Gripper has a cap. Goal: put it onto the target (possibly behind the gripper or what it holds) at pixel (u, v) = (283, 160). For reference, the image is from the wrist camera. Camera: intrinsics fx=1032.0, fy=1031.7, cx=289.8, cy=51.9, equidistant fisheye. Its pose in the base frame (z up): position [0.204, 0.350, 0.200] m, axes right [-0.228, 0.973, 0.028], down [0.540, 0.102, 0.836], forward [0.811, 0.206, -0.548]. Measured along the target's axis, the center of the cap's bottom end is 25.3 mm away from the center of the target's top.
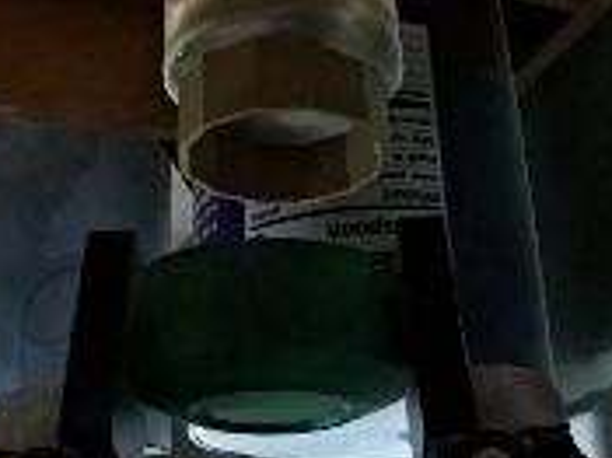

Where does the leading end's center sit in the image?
[269, 292]
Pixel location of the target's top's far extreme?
[283, 206]
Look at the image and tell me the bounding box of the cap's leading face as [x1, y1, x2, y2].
[130, 236, 408, 337]
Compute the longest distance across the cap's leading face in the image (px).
278 px
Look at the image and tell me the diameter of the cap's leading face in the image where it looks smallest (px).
100 px
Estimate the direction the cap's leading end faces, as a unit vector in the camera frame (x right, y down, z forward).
[-0.02, -0.82, 0.57]
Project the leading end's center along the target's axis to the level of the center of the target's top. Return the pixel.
[266, 141]
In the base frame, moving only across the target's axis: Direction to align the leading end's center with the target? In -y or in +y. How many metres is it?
+y, 0.0042 m
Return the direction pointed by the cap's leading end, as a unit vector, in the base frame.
[0.02, 0.01, -1.00]
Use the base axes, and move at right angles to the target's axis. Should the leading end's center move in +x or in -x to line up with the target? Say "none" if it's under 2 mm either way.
+x
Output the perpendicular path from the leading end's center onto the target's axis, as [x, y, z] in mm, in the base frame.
[6.0, 4.2, 0.0]
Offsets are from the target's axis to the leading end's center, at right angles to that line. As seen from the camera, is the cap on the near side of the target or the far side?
near
